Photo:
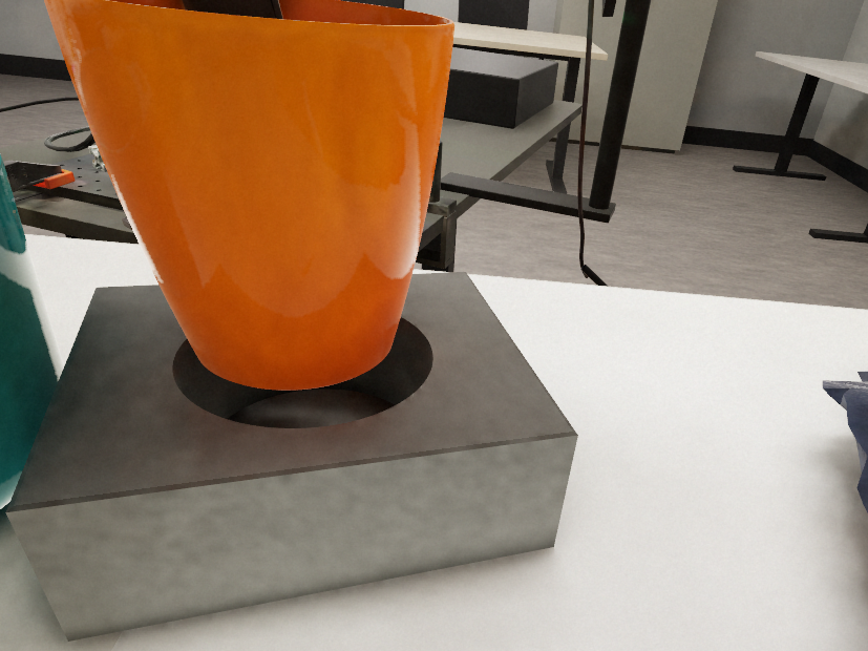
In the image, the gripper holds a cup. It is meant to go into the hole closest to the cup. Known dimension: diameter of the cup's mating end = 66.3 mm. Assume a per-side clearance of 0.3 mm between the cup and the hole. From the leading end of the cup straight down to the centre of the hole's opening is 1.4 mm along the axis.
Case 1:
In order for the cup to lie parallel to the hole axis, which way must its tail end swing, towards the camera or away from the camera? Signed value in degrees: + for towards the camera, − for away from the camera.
0
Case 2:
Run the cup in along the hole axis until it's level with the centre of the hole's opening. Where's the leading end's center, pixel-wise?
(298,345)
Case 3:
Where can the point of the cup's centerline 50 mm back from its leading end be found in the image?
(279,150)
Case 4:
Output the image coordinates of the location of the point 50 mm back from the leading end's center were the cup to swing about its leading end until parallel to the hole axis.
(280,150)
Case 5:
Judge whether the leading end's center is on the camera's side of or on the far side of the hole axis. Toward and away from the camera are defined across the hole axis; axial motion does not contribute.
Far side
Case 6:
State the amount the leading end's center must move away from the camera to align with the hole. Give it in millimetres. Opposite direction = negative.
-4.4
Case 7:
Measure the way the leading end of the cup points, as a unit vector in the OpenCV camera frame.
[-0.09, 0.82, 0.56]
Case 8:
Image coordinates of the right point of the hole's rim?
(430,345)
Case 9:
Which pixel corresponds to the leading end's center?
(298,341)
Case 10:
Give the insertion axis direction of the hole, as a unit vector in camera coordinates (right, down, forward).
[-0.10, 0.82, 0.57]
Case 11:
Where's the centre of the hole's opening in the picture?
(309,353)
